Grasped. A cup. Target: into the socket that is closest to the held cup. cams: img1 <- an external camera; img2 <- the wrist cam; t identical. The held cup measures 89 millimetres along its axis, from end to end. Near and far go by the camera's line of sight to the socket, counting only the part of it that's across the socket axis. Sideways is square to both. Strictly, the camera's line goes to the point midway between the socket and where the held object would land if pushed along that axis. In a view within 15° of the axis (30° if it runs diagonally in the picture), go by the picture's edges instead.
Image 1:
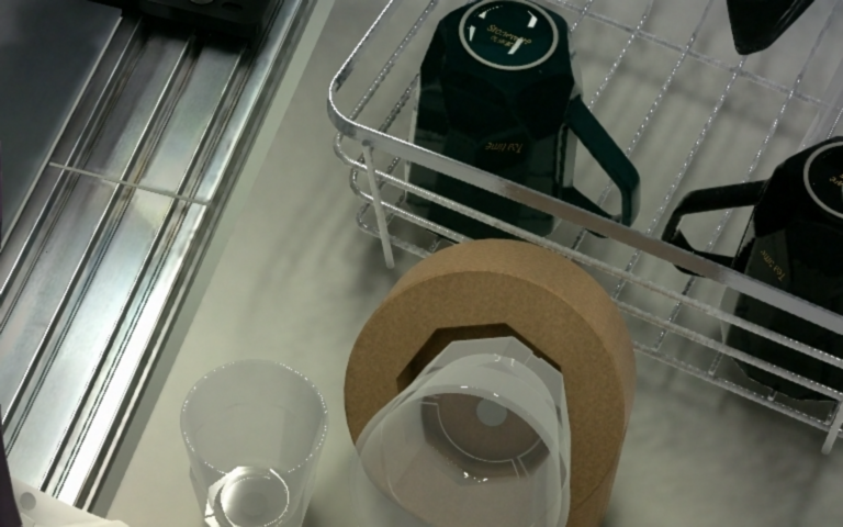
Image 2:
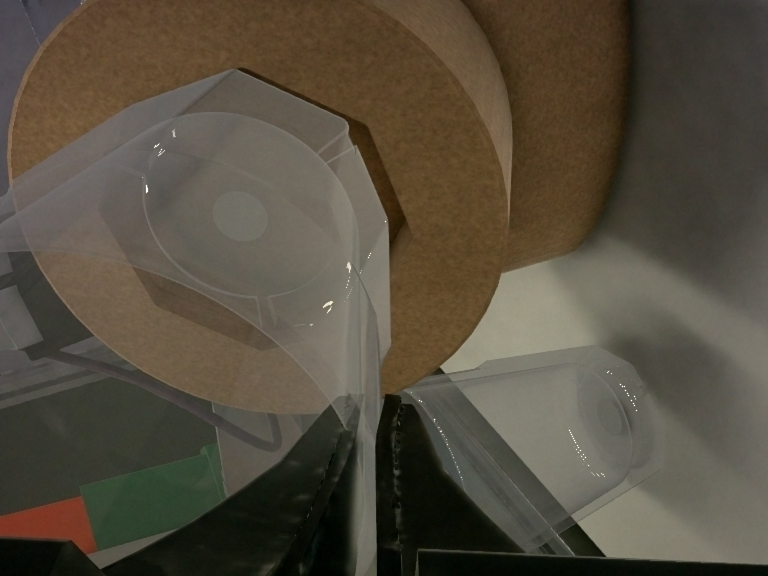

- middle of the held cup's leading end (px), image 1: (493, 408)
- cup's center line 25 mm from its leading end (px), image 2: (214, 264)
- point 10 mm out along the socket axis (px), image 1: (478, 413)
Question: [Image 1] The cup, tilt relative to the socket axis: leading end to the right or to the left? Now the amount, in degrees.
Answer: 1° left
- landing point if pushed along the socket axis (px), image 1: (494, 406)
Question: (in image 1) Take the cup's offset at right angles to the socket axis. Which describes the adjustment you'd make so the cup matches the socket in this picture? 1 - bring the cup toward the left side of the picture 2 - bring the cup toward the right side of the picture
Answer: 1
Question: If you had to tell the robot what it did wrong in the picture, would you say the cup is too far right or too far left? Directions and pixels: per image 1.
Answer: I'd say it's too far right.
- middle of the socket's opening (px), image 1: (482, 405)
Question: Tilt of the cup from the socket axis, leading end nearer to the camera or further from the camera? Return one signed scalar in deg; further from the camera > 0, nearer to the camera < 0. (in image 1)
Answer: -1
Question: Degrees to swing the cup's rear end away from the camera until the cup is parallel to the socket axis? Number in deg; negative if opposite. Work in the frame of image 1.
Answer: -1
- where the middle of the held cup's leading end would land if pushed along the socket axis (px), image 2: (246, 204)
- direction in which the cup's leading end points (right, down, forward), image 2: [0.11, -0.53, 0.84]
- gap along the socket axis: 2.4 mm
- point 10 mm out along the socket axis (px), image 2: (241, 244)
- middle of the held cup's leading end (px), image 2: (244, 208)
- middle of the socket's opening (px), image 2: (252, 222)
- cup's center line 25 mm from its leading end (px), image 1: (483, 430)
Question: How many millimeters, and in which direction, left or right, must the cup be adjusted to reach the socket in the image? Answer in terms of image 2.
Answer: 3.2 mm, right
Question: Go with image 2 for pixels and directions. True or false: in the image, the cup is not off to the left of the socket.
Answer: False
